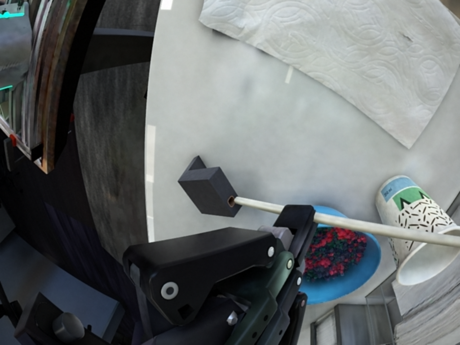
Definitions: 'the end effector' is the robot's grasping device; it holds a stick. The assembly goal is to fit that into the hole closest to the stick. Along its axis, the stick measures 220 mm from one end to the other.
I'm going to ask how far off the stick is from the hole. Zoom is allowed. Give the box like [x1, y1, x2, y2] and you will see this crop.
[200, 160, 300, 260]
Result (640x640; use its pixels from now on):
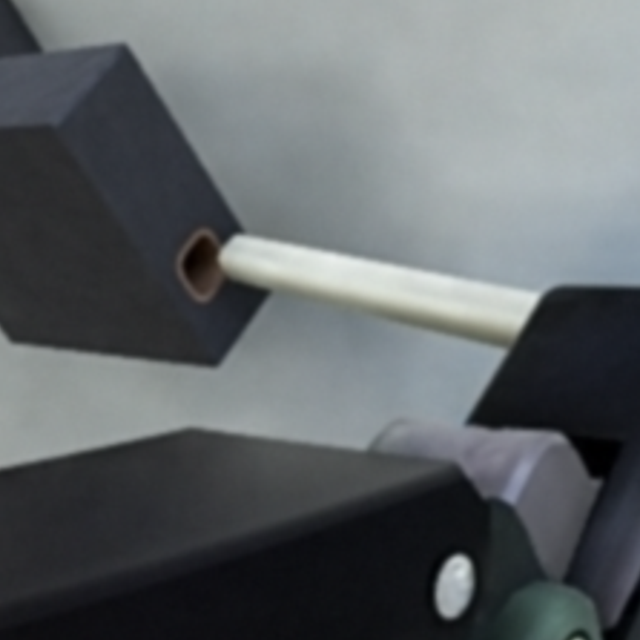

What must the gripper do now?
Swing the stick's tail end 7.0° up in the image and 9.4° away from the camera, pivoting on its leading end. Move the stick 1.4 mm down in the image and 3.0 mm towards the camera. Then push it straight in.
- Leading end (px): (234, 256)
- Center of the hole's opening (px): (203, 265)
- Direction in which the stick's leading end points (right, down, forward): [-0.57, -0.04, 0.82]
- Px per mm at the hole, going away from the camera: 5.0
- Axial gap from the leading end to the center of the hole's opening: 3.1 mm
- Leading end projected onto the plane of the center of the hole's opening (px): (218, 256)
